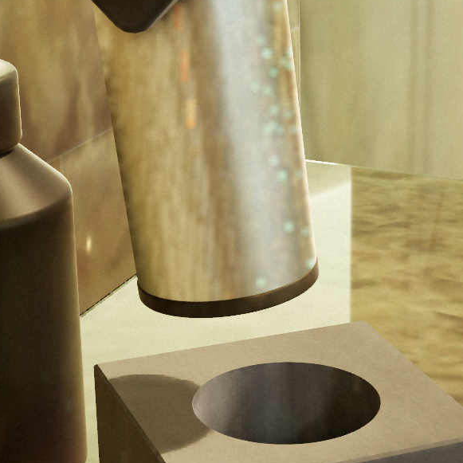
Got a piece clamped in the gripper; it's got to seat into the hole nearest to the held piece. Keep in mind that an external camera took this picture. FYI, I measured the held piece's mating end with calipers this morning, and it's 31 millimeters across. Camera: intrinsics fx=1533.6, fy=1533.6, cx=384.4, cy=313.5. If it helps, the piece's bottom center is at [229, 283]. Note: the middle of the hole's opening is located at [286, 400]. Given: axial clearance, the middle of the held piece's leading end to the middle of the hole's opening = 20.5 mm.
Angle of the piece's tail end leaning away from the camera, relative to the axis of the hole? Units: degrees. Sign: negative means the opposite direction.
1
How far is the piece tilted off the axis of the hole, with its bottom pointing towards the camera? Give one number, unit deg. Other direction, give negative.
1
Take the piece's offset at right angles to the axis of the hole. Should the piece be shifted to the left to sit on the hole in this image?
No
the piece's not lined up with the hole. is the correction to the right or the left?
to the right
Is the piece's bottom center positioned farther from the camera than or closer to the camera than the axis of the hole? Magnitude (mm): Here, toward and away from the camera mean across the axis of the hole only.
4.1 mm farther
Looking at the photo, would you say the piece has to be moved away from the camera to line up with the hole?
No
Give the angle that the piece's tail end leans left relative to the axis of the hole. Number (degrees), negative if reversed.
7
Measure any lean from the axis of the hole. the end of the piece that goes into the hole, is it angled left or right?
right
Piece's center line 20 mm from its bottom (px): [213, 172]
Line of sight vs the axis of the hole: 64 degrees
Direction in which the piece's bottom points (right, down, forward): [0.10, 0.92, 0.38]
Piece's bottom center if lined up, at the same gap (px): [286, 291]
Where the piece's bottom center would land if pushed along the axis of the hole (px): [231, 391]
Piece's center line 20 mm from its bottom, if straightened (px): [227, 171]
